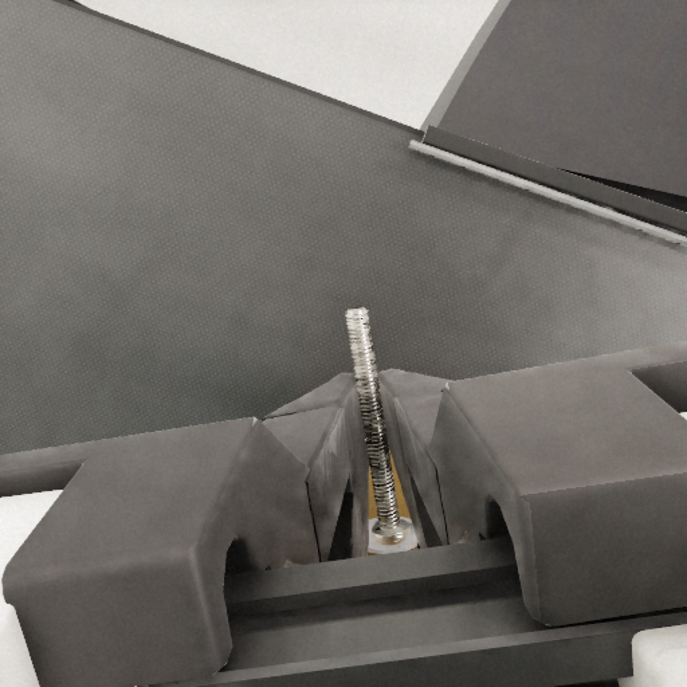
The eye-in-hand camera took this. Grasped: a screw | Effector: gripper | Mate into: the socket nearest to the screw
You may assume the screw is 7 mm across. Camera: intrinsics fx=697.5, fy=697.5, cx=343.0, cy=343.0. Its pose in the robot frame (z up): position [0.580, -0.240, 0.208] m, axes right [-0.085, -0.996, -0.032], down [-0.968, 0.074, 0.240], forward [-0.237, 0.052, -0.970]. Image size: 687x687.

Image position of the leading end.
x=392, y=540
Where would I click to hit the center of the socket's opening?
x=388, y=534
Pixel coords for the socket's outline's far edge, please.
x=387, y=519
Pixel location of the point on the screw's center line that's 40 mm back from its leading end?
x=358, y=322
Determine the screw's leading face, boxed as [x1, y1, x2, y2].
[373, 532, 411, 549]
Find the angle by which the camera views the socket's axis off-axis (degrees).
61°
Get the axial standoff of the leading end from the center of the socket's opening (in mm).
1.8 mm
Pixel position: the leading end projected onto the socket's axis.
x=387, y=525
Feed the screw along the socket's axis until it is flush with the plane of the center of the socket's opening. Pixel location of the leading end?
x=392, y=549
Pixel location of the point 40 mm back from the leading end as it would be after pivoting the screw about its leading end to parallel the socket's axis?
x=375, y=324
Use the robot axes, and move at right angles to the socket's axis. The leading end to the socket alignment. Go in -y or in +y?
+y
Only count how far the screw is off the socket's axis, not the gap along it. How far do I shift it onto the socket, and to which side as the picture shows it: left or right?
0.6 mm to the left
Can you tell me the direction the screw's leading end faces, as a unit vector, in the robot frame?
[-0.99, -0.08, 0.08]
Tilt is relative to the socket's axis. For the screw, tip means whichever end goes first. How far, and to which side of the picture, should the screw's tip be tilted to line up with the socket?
4° to the left
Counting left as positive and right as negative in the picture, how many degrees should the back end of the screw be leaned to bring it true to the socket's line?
-4°
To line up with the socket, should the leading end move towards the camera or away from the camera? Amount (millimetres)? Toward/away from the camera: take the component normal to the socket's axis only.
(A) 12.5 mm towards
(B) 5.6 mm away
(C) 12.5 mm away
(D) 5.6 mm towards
B
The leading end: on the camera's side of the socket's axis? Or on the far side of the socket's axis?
camera's side
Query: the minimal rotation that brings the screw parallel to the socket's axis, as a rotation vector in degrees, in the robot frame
[0, -5, -4]
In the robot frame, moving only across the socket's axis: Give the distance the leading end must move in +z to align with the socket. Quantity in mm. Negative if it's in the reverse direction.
-5.6
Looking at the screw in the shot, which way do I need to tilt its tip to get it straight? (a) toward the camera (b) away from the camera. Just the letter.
b
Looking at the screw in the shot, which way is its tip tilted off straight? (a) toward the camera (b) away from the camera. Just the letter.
a
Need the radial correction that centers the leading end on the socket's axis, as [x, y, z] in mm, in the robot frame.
[0.0, 0.7, -5.6]
